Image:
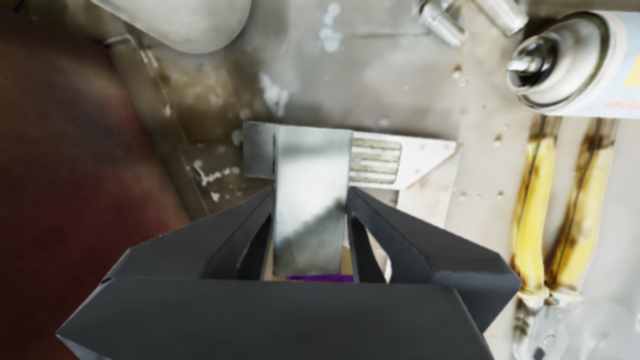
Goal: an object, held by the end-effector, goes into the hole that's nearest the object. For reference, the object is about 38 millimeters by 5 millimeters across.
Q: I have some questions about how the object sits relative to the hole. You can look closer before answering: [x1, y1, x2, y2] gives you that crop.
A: [190, 130, 400, 340]
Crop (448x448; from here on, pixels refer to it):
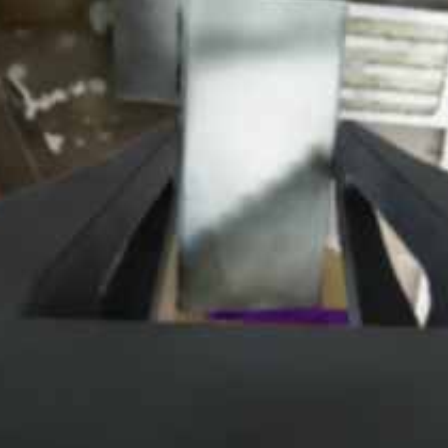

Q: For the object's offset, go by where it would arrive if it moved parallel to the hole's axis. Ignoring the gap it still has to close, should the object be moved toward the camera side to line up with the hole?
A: Yes

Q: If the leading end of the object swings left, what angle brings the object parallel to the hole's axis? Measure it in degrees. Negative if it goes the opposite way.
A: 0

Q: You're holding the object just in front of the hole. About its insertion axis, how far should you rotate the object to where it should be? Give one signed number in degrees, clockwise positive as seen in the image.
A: +6°

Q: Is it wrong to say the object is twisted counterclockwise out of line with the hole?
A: No

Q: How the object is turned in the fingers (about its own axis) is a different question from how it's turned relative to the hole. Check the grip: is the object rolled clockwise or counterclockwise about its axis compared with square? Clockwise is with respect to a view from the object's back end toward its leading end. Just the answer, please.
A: counterclockwise

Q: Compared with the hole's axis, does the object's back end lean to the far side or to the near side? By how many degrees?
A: near side, 1°

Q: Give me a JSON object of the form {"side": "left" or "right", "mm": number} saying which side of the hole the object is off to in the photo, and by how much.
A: {"side": "left", "mm": 10.5}

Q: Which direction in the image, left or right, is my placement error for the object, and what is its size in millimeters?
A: Left, 10.5 mm

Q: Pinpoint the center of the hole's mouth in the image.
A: [289, 315]

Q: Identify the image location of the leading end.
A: [249, 305]

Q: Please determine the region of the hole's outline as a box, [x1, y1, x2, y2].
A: [211, 305, 367, 325]

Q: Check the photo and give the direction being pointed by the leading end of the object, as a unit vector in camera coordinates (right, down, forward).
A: [-0.06, 0.97, 0.22]

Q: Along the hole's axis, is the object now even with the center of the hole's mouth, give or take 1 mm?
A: yes

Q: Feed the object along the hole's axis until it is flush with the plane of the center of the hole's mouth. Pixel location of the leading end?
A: [249, 306]

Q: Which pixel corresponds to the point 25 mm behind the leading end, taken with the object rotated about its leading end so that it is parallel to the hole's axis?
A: [254, 216]

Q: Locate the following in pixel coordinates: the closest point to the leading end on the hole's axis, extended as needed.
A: [289, 314]
